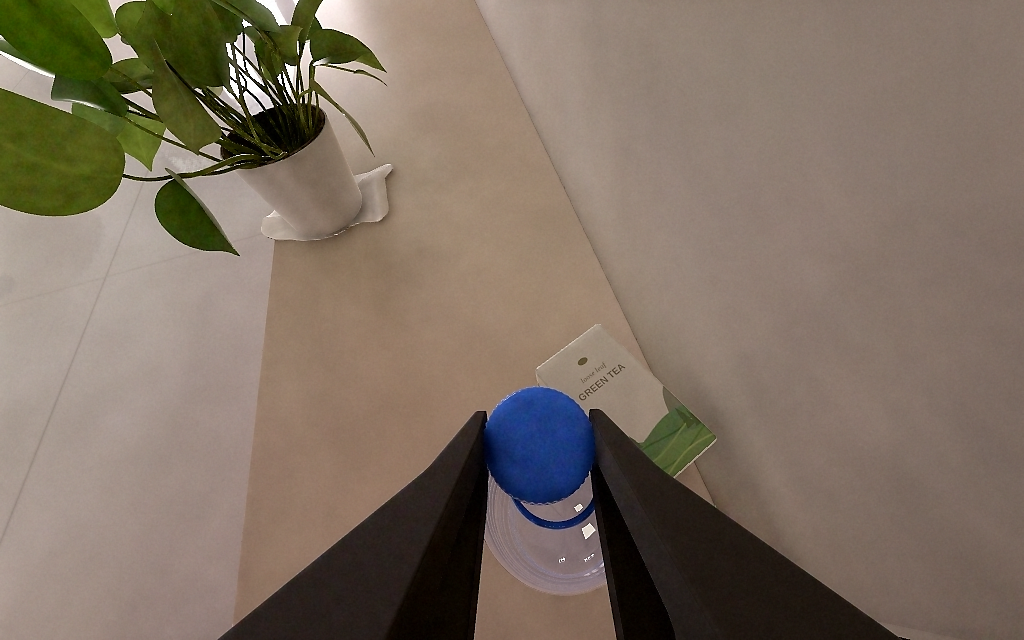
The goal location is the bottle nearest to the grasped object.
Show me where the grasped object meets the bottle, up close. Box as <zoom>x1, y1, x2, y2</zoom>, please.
<zoom>430, 360, 660, 590</zoom>
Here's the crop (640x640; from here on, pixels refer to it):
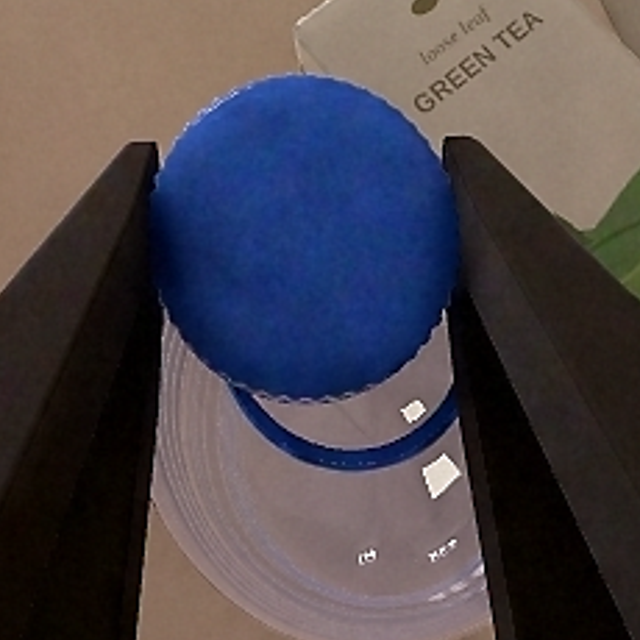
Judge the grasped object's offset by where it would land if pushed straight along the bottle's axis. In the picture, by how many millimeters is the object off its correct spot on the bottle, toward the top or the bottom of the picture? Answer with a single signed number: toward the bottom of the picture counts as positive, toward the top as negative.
-4.6 mm
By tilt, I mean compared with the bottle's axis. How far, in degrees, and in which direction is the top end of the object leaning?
5° to the right
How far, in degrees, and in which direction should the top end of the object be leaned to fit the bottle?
5° to the left
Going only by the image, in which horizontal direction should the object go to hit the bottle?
Rightward
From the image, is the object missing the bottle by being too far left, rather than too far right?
Yes
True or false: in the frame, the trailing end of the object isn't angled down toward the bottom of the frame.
False
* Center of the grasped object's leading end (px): (301, 241)
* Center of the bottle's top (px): (341, 302)
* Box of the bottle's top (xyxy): [220, 180, 467, 438]
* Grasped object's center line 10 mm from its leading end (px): (302, 230)
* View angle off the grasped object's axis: 6°
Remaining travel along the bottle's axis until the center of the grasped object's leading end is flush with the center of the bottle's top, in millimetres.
Can't tell exactly when looking along the axis: probably 0 to 10 mm. A look from the side would help.
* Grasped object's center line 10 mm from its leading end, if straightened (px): (293, 215)
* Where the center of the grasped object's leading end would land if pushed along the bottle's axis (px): (306, 256)
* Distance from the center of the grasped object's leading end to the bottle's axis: 5.8 mm
